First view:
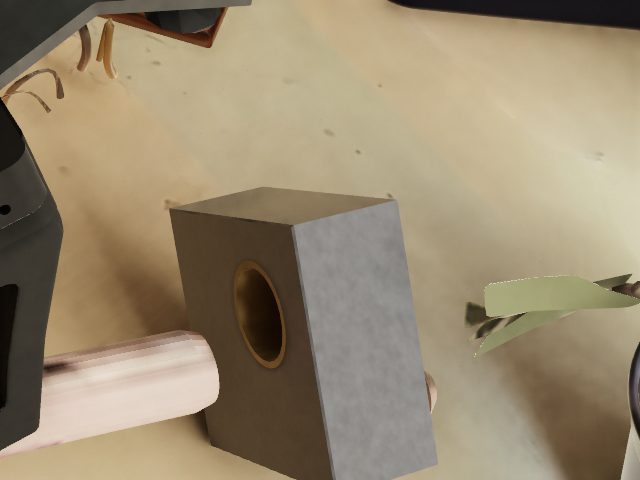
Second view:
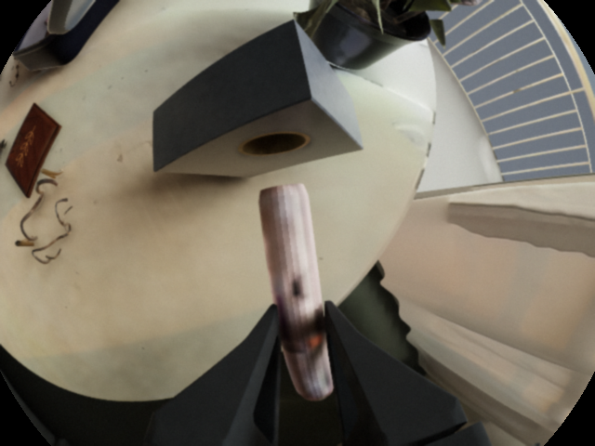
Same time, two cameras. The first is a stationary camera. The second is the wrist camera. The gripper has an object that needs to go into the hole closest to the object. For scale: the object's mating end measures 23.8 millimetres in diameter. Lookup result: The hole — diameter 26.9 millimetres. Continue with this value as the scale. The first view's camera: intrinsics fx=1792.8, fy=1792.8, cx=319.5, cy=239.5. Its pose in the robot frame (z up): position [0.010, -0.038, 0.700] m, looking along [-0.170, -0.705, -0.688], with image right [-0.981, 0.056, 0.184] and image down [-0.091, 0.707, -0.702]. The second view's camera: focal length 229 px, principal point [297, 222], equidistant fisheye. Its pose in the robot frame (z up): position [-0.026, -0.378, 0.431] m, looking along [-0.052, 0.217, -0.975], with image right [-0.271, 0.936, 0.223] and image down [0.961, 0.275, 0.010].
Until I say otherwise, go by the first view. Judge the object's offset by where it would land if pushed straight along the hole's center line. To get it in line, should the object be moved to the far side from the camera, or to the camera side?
To the camera side, 8.7 mm.

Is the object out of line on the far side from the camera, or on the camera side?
On the far side from the camera, 8.7 mm.

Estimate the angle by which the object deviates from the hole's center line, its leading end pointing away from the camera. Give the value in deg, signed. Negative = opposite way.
0.5

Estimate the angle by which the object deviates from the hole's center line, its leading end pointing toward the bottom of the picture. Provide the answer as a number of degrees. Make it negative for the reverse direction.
0.6
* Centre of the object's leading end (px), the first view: [202, 367]
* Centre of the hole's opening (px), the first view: [259, 314]
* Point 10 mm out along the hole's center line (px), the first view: [227, 323]
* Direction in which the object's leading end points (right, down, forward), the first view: [0.86, -0.21, 0.46]
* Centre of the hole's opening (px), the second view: [274, 145]
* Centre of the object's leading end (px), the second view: [281, 187]
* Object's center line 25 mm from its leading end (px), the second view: [289, 241]
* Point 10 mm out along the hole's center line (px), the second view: [277, 167]
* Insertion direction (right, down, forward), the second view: [-0.15, -0.99, -0.05]
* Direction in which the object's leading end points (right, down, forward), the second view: [-0.15, -0.99, -0.03]
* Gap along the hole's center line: 17.0 mm
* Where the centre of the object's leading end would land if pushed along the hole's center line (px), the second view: [276, 153]
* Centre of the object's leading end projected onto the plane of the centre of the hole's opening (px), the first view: [256, 352]

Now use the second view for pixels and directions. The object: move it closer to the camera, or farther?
Closer

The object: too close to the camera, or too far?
Too far
